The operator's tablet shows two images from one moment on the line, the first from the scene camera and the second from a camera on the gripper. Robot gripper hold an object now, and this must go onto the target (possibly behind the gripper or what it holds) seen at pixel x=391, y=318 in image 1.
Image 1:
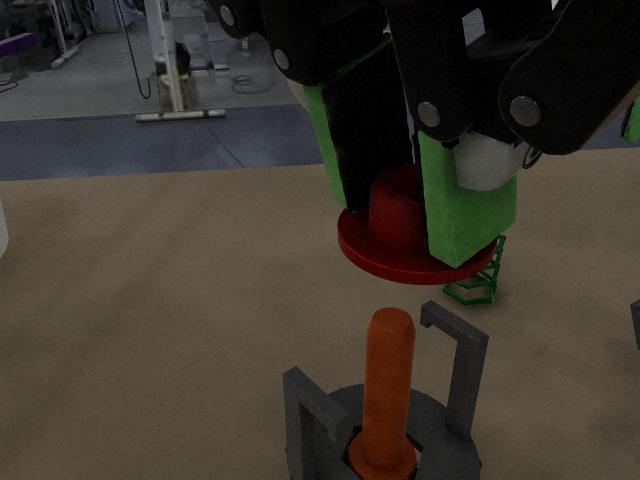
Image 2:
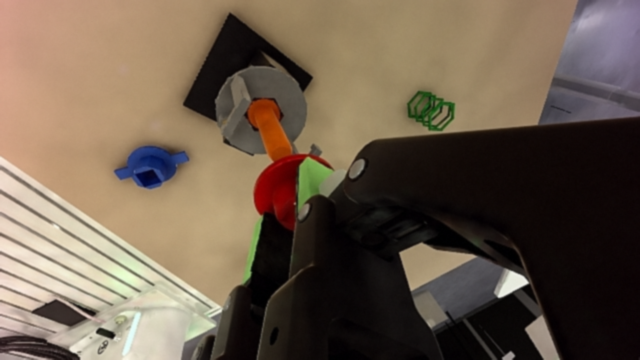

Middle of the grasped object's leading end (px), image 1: (415, 237)
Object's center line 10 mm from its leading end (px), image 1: (418, 204)
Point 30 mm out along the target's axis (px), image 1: (398, 227)
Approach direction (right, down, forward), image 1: [0.01, 0.85, 0.53]
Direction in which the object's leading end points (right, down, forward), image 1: [0.02, 0.83, 0.56]
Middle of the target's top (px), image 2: (281, 155)
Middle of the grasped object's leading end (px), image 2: (296, 190)
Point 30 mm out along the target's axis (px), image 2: (295, 187)
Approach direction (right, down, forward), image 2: [-0.33, -0.57, 0.76]
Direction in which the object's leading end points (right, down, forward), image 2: [-0.29, -0.58, 0.76]
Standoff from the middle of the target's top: 26.6 mm
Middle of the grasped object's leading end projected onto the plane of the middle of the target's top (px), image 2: (284, 161)
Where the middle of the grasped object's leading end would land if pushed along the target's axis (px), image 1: (407, 317)
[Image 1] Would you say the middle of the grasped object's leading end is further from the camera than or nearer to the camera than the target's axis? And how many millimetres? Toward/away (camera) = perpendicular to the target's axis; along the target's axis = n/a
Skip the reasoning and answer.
1.1 mm further
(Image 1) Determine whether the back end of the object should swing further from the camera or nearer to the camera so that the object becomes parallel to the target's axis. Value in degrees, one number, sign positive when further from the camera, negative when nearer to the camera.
+2
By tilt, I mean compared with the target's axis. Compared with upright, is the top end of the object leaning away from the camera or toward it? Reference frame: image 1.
toward
